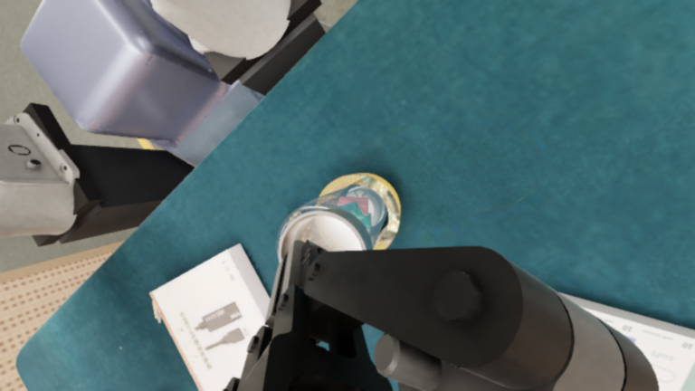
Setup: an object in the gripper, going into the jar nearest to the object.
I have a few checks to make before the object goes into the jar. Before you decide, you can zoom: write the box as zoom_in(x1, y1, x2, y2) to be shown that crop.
zoom_in(190, 110, 400, 320)
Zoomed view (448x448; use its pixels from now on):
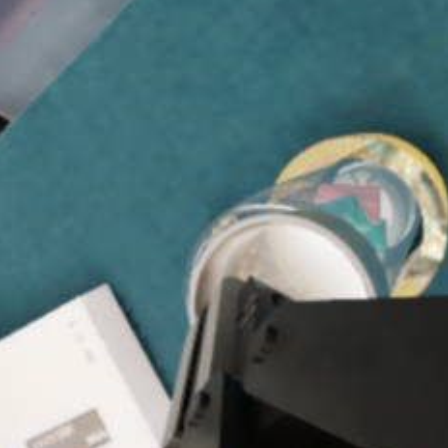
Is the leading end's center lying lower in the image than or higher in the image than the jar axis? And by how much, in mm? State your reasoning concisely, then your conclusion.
Leading end at [307, 292], jar at [272, 298]
Gap along the axis ≈ 10.0 mm
Pushed straight in, it lands at [316, 281]
Its miss has a component of 19.9 px up in the image
Scale that way ≈ 3.16 px/mm
Offset = 19.9 / 3.16 = 6.3 mm
Answer: 6.3 mm higher
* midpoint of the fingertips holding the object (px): [247, 336]
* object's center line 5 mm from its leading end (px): [301, 296]
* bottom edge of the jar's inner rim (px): [273, 381]
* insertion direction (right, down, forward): [0.23, -0.11, 0.97]
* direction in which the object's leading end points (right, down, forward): [0.28, -0.07, 0.96]
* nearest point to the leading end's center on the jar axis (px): [261, 309]
